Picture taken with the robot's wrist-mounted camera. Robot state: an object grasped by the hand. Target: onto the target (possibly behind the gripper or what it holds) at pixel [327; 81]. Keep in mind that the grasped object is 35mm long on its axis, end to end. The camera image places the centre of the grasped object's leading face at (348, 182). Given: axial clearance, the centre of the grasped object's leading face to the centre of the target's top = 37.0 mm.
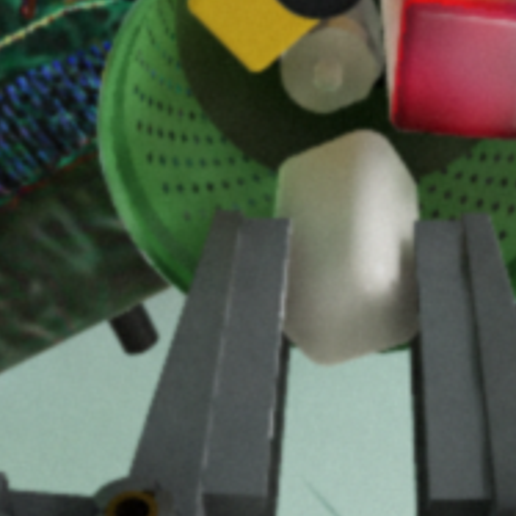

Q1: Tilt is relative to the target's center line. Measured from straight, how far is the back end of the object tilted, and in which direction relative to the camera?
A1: 13°, away from the camera
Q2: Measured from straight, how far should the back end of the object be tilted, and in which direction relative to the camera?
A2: 13°, toward the camera
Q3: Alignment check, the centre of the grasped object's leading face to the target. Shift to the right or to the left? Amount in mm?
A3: Left, 4.7 mm
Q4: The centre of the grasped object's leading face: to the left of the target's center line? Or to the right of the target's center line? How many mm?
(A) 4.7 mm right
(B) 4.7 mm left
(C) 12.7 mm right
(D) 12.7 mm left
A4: A
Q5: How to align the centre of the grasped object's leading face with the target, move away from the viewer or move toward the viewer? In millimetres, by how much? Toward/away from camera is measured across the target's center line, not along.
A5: Toward, 3.8 mm
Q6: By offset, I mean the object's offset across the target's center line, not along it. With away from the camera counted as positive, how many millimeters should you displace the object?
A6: -3.8 mm
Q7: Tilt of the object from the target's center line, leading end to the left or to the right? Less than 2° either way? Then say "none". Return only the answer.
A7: none
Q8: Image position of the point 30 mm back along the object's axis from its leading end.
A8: (347, 308)
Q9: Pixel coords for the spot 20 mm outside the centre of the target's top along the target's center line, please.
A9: (325, 122)
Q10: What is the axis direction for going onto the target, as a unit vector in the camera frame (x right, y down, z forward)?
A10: [0.05, -0.46, 0.89]
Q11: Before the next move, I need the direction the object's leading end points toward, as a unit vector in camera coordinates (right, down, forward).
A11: [0.04, -0.64, 0.77]
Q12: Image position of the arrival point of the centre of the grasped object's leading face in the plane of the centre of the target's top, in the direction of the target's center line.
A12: (349, 98)
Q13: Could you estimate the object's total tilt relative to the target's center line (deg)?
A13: 13°
